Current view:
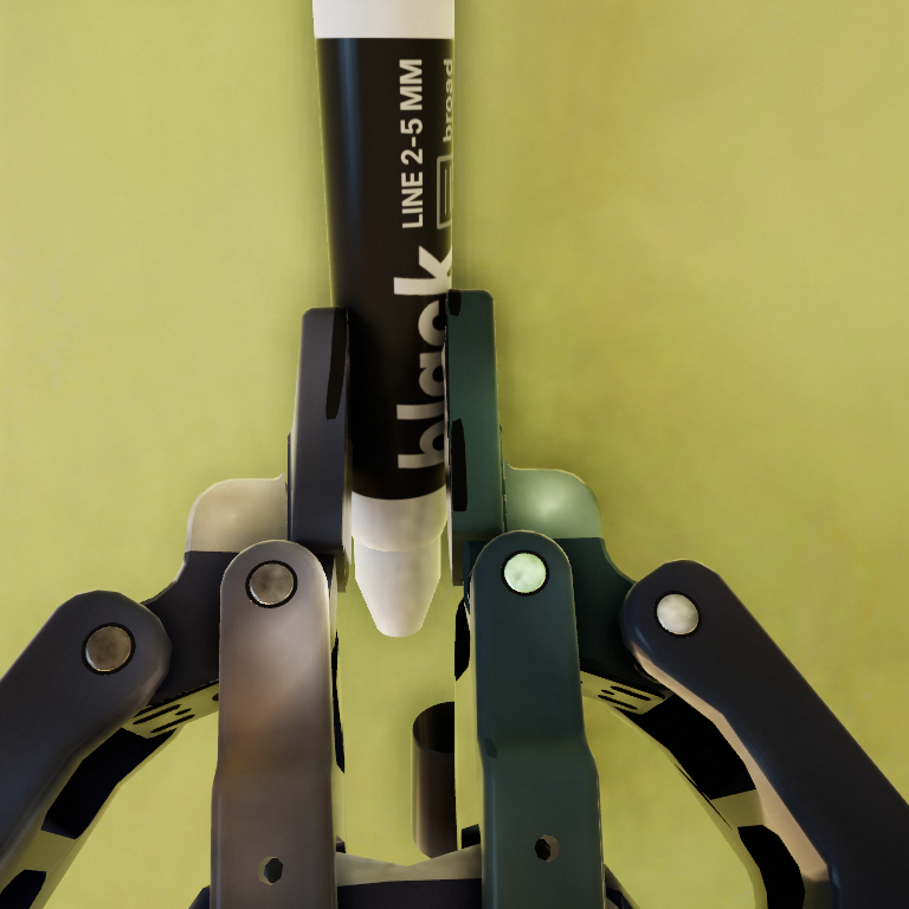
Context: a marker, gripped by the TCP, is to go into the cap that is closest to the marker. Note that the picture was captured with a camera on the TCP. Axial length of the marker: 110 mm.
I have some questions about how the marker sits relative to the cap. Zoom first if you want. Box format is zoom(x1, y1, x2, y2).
zoom(280, 350, 770, 840)
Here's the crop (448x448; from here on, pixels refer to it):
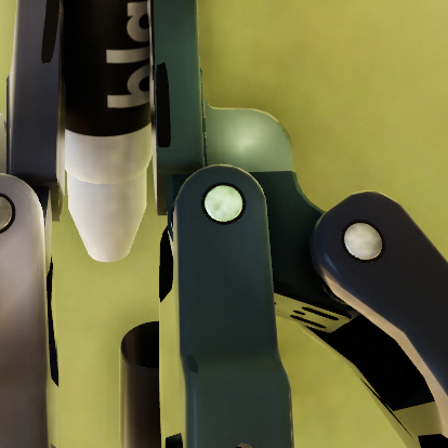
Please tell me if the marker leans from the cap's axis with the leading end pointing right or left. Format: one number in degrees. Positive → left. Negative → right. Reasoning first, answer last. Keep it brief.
Leading end at (108, 249)
30 mm back along its center line: (105, 106)
If it were straight, that would be at (94, 103)
The difference has a component of 10.6 px right
At about 5.69 px/mm, that's 10.6 / 5.69 = 1.9 mm
Its back end leans asin(1.9 / 30) = 4° that way, so its leading end points left
So: 4
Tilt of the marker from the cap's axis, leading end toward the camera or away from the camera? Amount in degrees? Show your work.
If it were straight, the marker would be seen about 59° from end-on
It's seen about 55° from end-on
Its back end leans 59 - 55 = 4° toward the camera, so its leading end points away from the camera
So: Away, 4°
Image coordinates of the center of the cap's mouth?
(157, 344)
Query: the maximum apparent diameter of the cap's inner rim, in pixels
73 px
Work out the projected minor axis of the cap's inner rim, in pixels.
47 px
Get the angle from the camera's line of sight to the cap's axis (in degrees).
52°
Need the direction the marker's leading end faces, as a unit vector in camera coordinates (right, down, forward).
[-0.01, 0.91, 0.41]
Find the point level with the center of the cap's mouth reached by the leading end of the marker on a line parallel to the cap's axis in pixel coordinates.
(118, 348)
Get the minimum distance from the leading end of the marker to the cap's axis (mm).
7.9 mm
